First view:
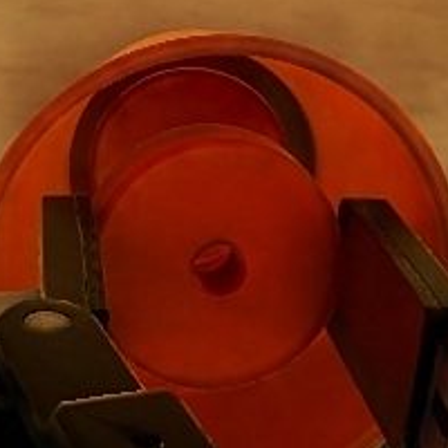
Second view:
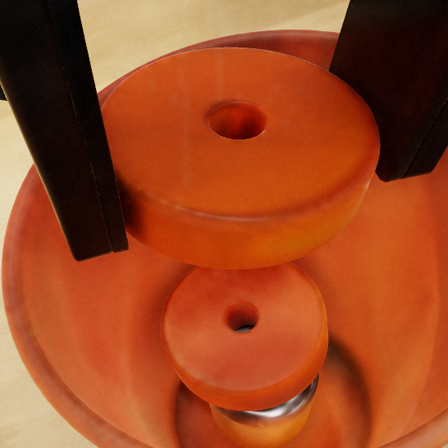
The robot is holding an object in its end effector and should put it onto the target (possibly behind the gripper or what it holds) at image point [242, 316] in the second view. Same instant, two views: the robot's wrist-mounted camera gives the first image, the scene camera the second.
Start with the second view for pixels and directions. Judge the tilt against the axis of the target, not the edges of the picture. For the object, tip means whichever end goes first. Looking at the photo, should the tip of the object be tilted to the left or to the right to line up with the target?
To the right.

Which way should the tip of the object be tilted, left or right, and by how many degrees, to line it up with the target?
Right, 6 degrees

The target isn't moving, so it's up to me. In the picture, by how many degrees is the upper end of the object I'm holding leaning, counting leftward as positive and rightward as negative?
-6°

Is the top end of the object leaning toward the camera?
No

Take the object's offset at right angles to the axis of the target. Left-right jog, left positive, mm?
1 mm

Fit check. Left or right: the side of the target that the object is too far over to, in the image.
Right
